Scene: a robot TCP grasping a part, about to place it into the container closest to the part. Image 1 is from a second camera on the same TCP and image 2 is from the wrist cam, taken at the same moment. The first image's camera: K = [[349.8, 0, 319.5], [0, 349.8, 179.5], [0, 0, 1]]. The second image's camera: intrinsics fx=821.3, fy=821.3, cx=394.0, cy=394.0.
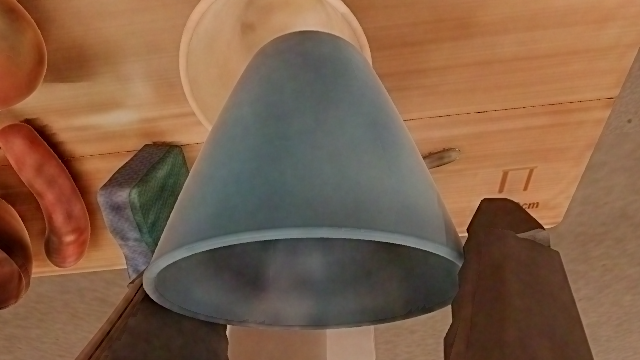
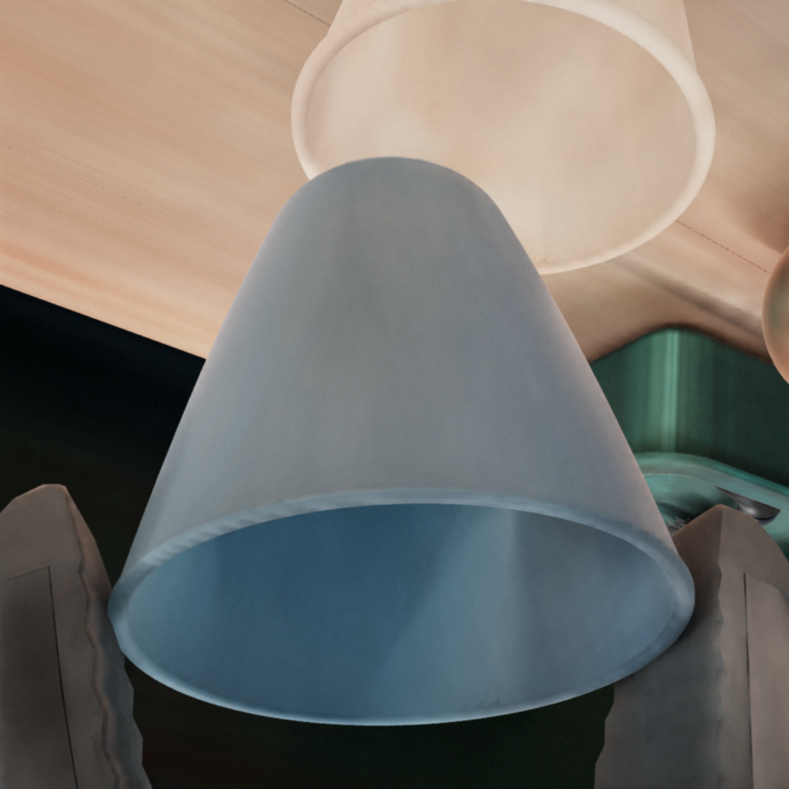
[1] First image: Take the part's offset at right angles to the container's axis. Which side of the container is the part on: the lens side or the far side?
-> the lens side

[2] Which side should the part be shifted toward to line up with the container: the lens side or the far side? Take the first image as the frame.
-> the far side

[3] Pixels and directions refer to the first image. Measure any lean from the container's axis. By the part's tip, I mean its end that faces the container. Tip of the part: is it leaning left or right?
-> Left.

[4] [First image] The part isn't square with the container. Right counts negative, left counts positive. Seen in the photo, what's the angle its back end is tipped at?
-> -2°

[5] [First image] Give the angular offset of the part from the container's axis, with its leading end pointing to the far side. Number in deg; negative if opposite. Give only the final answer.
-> -18

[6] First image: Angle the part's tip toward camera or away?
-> away

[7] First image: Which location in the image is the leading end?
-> (309, 83)

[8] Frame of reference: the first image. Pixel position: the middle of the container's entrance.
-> (277, 83)

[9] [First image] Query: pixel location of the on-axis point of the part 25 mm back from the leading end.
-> (310, 132)

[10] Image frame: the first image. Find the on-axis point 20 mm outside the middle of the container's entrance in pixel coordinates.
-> (274, 102)

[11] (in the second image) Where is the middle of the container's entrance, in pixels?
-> (492, 164)

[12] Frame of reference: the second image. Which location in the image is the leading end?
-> (388, 250)

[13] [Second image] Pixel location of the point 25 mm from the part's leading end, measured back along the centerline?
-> (392, 342)

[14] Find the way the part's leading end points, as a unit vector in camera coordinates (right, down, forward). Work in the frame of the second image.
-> [-0.03, -0.79, 0.61]

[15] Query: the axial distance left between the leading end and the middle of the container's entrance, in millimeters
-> 26

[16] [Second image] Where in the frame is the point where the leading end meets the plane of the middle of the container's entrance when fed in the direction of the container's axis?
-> (408, 152)

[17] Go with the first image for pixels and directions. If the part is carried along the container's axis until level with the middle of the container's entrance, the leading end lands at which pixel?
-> (309, 60)

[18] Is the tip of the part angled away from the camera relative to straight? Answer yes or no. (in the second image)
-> yes
